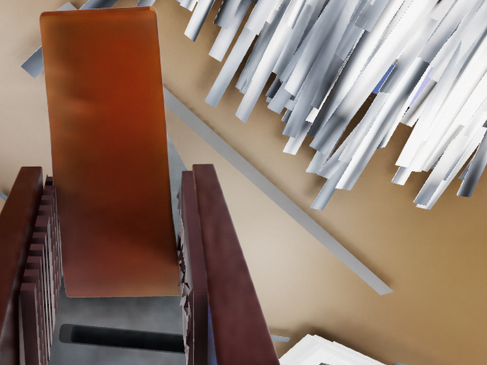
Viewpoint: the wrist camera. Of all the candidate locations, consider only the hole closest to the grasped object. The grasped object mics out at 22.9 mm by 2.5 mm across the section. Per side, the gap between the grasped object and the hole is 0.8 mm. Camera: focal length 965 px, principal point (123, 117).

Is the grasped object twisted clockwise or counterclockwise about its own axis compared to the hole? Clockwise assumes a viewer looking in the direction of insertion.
counterclockwise
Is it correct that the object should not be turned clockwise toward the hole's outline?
No
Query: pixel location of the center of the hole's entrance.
(132, 339)
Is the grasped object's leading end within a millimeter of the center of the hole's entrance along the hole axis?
no
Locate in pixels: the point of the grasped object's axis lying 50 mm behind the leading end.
(104, 88)
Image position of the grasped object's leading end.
(124, 293)
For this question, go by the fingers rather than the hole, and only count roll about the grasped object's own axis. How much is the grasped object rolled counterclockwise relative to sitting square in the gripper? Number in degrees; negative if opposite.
-1.3
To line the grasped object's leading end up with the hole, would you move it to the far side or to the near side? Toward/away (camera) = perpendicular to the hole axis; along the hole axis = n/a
near side
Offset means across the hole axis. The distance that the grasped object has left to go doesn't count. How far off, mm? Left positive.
2 mm
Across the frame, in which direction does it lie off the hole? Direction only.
left
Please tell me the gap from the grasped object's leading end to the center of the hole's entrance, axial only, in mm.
7 mm
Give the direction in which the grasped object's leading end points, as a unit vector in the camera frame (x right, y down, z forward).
[0.07, 0.79, 0.62]
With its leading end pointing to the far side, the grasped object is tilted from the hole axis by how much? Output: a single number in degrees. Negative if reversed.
-0.1
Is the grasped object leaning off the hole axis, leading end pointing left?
no
